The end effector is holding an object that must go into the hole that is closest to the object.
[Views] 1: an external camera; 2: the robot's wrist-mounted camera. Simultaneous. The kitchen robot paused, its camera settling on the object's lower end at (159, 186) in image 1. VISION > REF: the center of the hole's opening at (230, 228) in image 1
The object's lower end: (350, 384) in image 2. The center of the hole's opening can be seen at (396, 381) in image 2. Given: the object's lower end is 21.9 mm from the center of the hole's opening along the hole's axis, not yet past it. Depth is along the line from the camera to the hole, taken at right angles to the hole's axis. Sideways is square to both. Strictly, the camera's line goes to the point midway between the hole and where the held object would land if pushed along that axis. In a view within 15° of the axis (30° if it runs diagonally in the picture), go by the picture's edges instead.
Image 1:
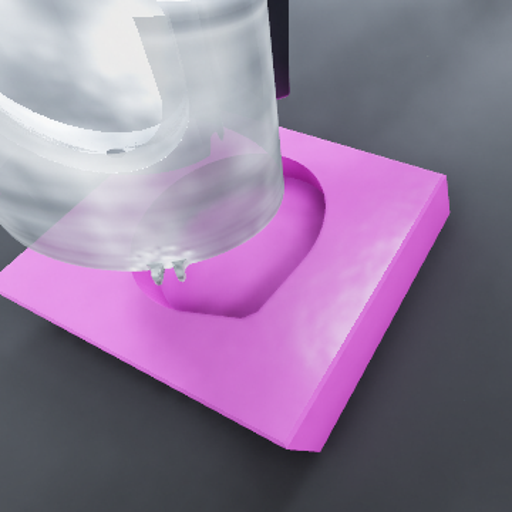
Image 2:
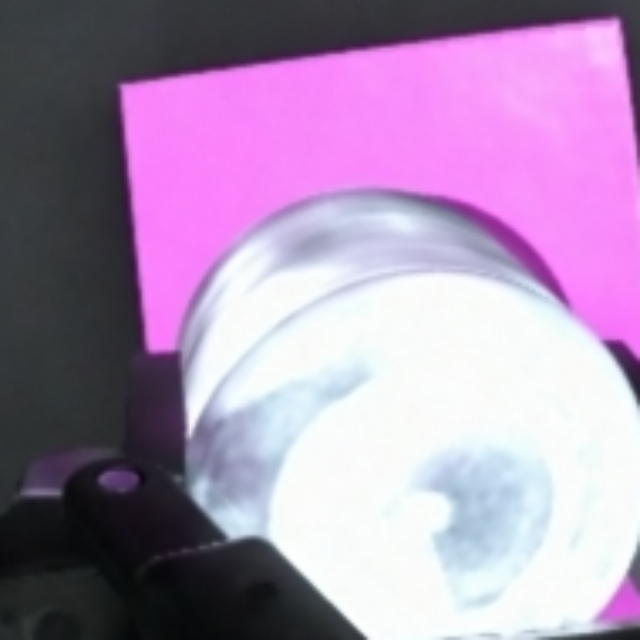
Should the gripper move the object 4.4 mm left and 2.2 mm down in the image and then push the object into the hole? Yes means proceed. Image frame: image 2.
No. That move goes the wrong way. Swing the object's rear end 18° left and 13° up in the image, pivoting on its leading end. Move the object 4.4 mm right and 2.2 mm down in the image. Then slide it straight in.
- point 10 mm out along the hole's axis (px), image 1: (209, 207)
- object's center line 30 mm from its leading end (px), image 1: (105, 63)
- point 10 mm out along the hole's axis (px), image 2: (388, 388)
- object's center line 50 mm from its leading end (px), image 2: (411, 529)
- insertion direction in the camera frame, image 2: [0.28, -0.02, 0.96]
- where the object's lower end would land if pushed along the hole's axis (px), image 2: (371, 368)
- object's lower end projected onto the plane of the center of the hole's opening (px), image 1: (215, 235)
